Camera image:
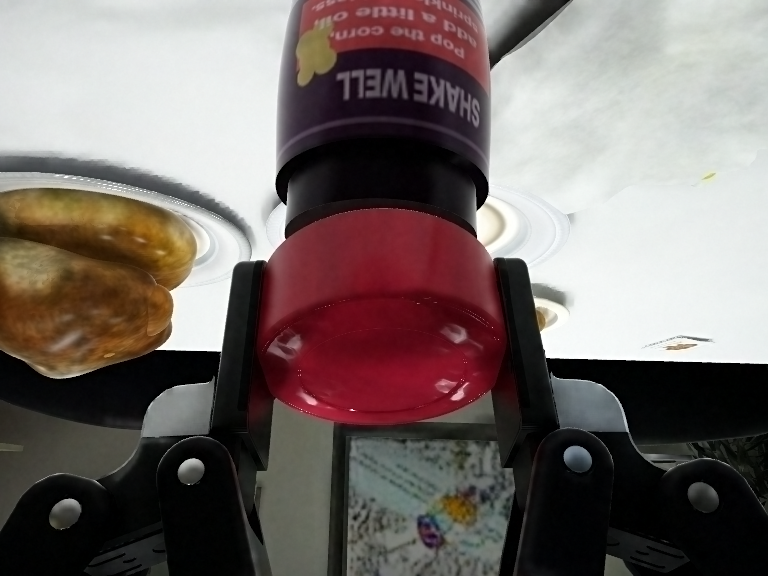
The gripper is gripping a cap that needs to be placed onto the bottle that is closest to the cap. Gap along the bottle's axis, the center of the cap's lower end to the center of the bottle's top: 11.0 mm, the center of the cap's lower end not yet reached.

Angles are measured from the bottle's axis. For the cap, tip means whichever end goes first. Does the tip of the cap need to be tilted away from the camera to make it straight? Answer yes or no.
no

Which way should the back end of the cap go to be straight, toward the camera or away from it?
Away from the camera, by 19.7°.

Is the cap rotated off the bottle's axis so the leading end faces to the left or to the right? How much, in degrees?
left, 2.9°

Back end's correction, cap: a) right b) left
b

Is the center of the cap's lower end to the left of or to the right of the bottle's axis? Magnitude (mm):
0.0 mm
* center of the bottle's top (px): (380,241)
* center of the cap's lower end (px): (379,289)
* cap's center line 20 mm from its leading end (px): (382,370)
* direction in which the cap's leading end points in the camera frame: [-0.03, -0.79, 0.61]
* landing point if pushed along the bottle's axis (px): (380,241)
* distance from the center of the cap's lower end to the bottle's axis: 0.3 mm
